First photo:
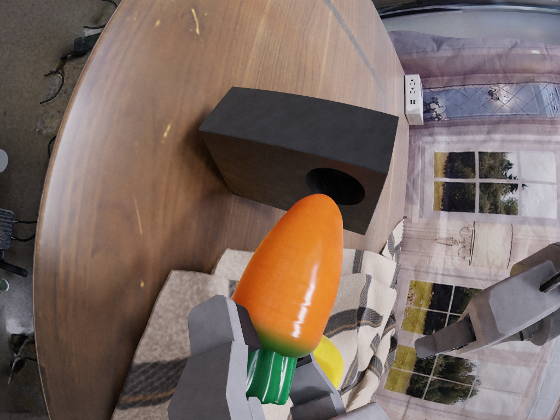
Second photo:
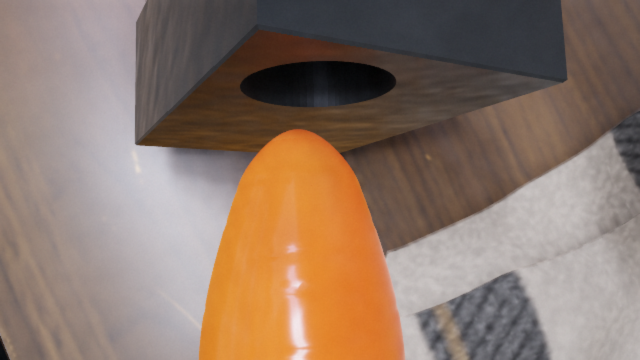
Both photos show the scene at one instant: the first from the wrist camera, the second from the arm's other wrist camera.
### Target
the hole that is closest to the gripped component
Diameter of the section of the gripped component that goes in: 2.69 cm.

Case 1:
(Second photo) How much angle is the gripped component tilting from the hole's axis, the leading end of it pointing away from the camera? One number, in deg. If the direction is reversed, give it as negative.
+0.4
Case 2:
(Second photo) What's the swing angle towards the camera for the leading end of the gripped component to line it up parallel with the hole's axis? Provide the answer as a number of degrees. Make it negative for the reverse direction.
+0.4
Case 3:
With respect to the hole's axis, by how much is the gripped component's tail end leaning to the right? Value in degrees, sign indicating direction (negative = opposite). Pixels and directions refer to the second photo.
-0.3
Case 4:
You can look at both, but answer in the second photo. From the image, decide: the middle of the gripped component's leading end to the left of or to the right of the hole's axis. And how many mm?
Left, 4 mm
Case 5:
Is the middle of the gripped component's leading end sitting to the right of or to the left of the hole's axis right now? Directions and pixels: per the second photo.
Left
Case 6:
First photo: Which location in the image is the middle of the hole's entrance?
(334, 187)
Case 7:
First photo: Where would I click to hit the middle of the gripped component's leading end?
(325, 196)
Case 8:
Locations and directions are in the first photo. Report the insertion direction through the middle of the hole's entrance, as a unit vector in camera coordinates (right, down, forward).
[0.39, -0.84, 0.39]
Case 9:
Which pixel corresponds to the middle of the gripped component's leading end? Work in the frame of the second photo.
(297, 130)
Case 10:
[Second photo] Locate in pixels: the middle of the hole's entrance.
(318, 87)
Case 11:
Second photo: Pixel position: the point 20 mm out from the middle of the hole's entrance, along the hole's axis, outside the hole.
(321, 187)
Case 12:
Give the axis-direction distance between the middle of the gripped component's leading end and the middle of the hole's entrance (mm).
8 mm
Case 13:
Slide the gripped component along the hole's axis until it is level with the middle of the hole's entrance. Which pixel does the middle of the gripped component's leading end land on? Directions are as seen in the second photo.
(296, 88)
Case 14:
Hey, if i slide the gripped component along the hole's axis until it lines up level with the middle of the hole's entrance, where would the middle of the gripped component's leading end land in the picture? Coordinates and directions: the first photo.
(330, 182)
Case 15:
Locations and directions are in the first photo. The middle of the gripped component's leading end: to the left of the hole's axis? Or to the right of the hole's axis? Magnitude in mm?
Left, 3 mm
